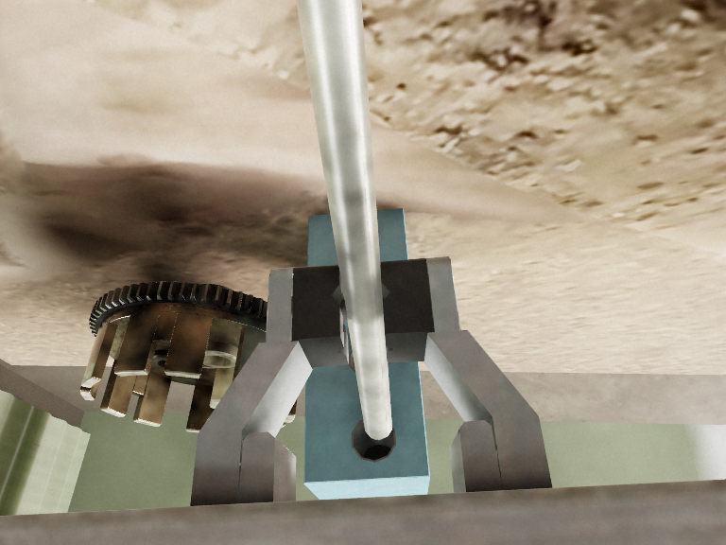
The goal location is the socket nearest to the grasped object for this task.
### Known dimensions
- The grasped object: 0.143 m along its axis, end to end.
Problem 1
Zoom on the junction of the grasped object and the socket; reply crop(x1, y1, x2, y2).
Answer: crop(320, 360, 440, 480)
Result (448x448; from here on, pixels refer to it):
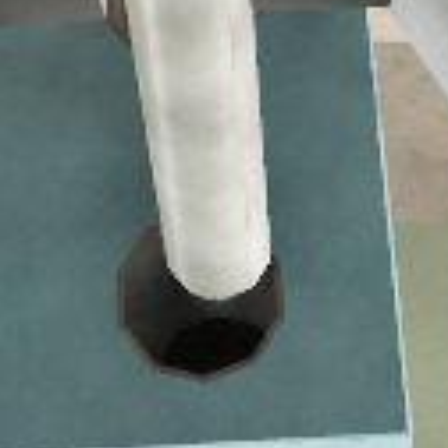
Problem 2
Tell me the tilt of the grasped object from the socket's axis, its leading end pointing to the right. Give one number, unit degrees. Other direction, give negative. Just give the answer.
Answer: 0
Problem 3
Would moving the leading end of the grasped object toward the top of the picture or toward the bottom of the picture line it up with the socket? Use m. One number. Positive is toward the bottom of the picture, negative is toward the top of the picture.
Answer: 0.0000
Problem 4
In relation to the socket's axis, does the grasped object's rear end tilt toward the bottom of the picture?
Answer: no
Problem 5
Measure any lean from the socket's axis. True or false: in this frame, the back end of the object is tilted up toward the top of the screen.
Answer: True
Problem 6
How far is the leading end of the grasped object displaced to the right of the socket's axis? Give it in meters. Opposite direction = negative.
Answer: +0.0026
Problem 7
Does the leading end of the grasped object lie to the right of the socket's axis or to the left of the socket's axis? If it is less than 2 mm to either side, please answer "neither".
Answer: right
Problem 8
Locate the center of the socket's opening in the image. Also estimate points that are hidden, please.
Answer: (199, 295)
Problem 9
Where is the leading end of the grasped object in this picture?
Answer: (218, 248)
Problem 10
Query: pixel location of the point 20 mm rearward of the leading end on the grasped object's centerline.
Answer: (205, 134)
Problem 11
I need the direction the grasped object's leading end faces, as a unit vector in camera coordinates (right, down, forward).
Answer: [0.07, 0.66, 0.75]
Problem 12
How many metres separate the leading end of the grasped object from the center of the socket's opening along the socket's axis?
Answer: Hard to tell when looking along the axis: probably 0.0010 to 0.0210 m. A side view would settle it.
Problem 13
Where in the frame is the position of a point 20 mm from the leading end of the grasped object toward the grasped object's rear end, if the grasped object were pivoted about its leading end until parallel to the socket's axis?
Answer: (204, 178)
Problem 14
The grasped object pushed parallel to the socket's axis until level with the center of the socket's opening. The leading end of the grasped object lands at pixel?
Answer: (227, 294)
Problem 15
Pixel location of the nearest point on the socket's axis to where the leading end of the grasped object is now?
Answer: (187, 249)
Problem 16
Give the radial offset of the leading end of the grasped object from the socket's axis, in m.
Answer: 0.0026
